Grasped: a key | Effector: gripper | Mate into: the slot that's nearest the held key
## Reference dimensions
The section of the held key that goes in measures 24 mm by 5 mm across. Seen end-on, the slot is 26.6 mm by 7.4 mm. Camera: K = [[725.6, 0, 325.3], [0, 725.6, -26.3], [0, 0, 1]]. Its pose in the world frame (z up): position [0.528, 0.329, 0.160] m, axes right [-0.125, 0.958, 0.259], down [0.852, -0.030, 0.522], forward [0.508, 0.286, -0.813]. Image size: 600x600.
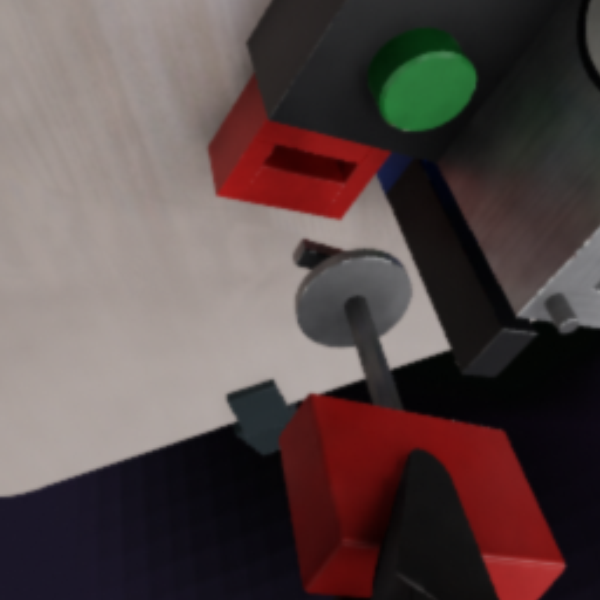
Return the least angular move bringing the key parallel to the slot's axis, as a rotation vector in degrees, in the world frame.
[-3, 9, 0]
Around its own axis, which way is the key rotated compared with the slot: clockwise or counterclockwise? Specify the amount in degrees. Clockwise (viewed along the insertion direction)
1° clockwise
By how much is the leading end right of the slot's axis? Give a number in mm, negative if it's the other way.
-0.5
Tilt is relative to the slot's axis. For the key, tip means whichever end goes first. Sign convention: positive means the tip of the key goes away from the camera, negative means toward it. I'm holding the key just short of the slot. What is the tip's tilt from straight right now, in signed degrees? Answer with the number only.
10
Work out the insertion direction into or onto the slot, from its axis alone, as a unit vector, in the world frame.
[0.00, 0.00, -1.00]
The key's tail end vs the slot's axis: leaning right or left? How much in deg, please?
0°
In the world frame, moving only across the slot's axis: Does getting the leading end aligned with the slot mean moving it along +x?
Yes
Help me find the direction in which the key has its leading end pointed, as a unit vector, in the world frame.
[0.15, 0.06, -0.99]
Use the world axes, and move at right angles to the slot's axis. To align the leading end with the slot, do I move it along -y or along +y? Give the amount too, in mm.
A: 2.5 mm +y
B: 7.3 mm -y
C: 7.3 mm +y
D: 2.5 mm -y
A
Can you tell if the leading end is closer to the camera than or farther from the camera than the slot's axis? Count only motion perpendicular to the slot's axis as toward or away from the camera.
Closer
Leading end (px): (339, 254)
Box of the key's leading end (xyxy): [291, 234, 384, 272]
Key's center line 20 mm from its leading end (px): (361, 323)
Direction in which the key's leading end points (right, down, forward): [-0.22, -0.38, 0.90]
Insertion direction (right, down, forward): [-0.26, -0.52, 0.81]
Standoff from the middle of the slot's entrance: 33.6 mm
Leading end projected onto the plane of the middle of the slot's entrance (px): (305, 151)
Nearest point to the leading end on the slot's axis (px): (346, 267)
